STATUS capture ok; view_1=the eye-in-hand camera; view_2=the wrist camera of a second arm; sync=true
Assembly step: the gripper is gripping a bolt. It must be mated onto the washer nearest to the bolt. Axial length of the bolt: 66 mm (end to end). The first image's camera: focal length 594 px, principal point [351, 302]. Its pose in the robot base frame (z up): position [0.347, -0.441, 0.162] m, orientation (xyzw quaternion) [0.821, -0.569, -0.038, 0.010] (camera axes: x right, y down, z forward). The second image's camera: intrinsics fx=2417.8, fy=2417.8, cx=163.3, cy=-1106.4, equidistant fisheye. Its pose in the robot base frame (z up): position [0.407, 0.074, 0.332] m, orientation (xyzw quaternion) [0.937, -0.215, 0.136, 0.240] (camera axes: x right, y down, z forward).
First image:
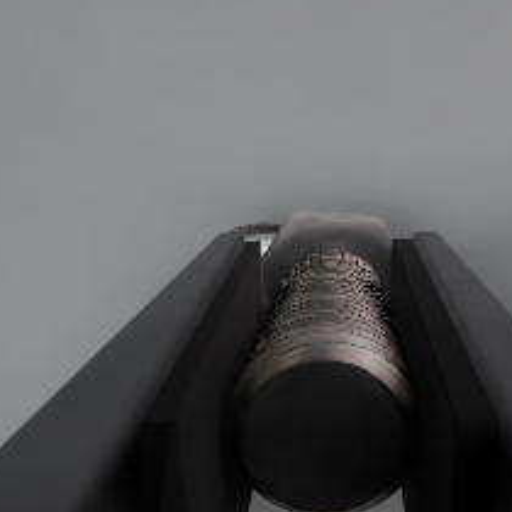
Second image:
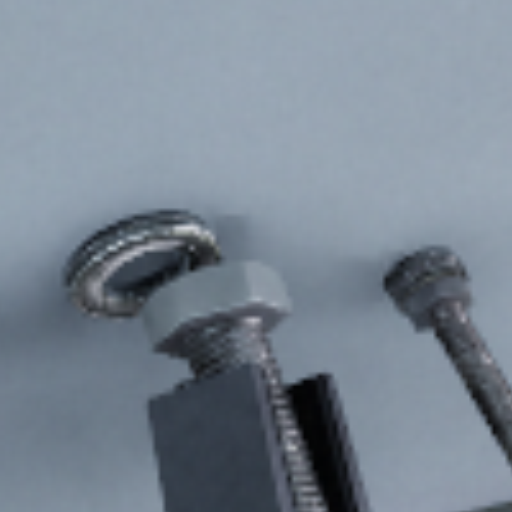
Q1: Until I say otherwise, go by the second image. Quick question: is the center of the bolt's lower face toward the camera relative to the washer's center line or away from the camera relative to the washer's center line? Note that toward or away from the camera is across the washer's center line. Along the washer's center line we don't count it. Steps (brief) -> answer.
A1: The second image: leading end at [208, 288], washer at [147, 276]
The first image: leading end at [332, 286], washer at [263, 310]
Let g be the gap along the axis, d the offset away from the second image's camera, and s the offset to the right in the second image
s ≈ 11.5 mm
In the second image it looks 8.5 mm out along the axis: 0.86 g + 0.5 d - 0.01 s = 8.5
In the first image it looks -14.3 mm out along the axis: 0.21 g - 0.64 d - 0.74 s = -14.3
Solving: g = 4.0 mm, d = 10.4 mm
=> away

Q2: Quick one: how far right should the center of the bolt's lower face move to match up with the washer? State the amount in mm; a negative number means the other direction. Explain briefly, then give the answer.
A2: Leading end at [208, 288], washer at [147, 276]
Gap along the axis ≈ 3.8 mm
Pushed straight on, it lands at [202, 275]
Its miss has a component of 49.6 px right
Scale that way ≈ 4.33 px/mm
Offset = 49.6 / 4.33 = 11.5 mm
=> -11.5

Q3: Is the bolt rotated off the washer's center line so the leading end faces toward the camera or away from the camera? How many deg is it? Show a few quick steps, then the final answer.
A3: If it were straight, the bolt would be seen about 61° from end-on
It's seen about 69° from end-on
Its back end leans 69 - 61 = 8° away from the camera, so its leading end points toward the camera
=> 8 degrees toward

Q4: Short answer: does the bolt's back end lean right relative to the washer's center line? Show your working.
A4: Leading end at [208, 288]
10 mm back along its center line: [220, 325]
If it were straight, that would be at [224, 320]
The difference has a component of 5.5 px left
At about 4.36 px/mm, that's 5.5 / 4.36 = 1.3 mm
Its back end leans asin(1.3 / 10) = 7° that way, so its leading end points right
=> no
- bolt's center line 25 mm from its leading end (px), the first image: [330, 320]
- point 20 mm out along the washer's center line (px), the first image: [241, 318]
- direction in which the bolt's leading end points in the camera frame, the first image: [-0.02, -0.24, 0.97]
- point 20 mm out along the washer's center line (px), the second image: [178, 342]
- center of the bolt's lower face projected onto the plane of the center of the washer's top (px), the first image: [333, 286]

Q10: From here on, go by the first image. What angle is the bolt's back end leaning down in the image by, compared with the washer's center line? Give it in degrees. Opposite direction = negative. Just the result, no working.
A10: 10

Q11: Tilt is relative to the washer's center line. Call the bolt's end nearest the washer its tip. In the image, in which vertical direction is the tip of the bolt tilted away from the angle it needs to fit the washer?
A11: Up
